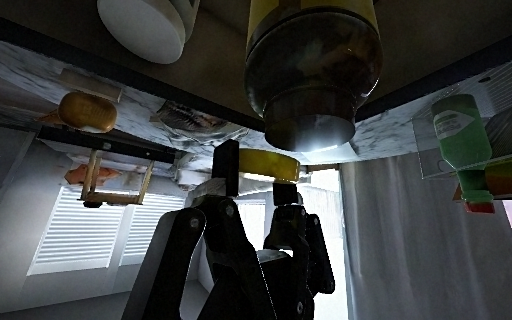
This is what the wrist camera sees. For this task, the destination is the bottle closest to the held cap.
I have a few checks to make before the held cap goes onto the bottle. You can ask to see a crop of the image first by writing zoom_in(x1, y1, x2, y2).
zoom_in(170, 10, 410, 250)
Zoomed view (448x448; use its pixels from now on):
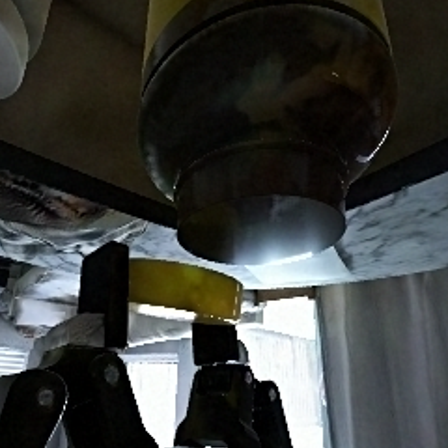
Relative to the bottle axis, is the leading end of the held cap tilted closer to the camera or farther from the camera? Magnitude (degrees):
5° closer
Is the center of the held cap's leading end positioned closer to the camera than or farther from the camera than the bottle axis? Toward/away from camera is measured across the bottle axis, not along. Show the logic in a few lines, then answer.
Leading end at (173, 278), bottle at (255, 239)
Gap along the axis ≈ 4.3 mm
Pushed straight on, it lands at (173, 268)
Its miss has a component of 28.9 px farther from the camera
Scale that way ≈ 1.01 px/mm
Offset = 28.9 / 1.01 = 28.6 mm
=> Farther
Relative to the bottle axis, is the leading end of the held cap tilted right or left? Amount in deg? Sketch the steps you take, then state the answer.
Leading end at (173, 278)
10 mm back along its center line: (169, 301)
If it were straight, that would be at (171, 301)
The difference has a component of 2.9 px left
At about 2.45 px/mm, that's 2.9 / 2.45 = 1.2 mm
Its rear end leans asin(1.2 / 10) = 7° that way, so its leading end points right
=> 7° right
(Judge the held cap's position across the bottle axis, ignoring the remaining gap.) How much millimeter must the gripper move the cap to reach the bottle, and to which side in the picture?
28.8 mm to the right
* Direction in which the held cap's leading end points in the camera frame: [0.17, -0.97, 0.19]
